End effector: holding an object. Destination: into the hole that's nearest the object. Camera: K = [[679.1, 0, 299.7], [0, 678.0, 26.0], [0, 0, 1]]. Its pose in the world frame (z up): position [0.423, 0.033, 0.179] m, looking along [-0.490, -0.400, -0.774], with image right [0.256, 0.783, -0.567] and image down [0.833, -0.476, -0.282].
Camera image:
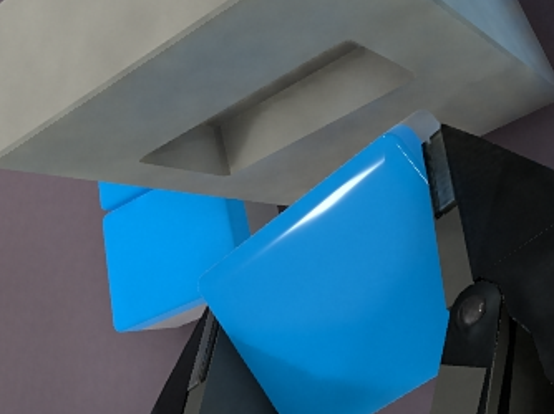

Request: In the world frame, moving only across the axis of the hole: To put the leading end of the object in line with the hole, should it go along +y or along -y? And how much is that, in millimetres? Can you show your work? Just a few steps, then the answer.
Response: Move right ≈ -2.6 mm, along [0.00, 0.86, -0.52]
Move to the far side ≈ -3.6 mm, along [0.00, -0.52, -0.86]
y: -2.6 × 0.86 + -3.6 × -0.52 = -0.4 mm
Answer: 0.4 mm -y

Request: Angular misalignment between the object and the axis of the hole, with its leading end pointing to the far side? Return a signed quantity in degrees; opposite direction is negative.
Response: -15

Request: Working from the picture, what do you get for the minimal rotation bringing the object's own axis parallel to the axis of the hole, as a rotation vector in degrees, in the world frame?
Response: [0, -23, -11]

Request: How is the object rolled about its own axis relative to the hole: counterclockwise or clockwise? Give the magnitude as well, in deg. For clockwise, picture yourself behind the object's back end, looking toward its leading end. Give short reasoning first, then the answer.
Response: Across its leading end, its midline runs from (224, 258) to (408, 115)
Matched to the hole, that would run from (225, 258) to (408, 115)
So it's rolled about 0°
Answer: 0°

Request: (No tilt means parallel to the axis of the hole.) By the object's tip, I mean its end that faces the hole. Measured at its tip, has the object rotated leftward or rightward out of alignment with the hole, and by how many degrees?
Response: Leftward, 21°

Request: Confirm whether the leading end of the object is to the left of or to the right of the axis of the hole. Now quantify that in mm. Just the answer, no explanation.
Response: 2.6 mm right

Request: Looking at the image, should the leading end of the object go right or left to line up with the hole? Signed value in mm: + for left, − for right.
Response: +2.6

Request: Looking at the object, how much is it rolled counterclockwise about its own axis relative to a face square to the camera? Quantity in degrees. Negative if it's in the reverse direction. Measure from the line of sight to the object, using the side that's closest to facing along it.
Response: +27

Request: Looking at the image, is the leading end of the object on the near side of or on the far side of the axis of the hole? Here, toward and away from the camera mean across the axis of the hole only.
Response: Far side
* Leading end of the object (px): (311, 191)
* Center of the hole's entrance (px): (277, 118)
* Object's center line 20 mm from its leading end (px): (374, 278)
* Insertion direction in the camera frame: [-0.26, -0.83, 0.49]
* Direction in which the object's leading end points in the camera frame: [-0.60, -0.78, 0.21]
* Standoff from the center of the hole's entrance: 15.2 mm
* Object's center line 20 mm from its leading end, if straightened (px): (340, 296)
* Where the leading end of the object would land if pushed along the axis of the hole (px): (291, 121)
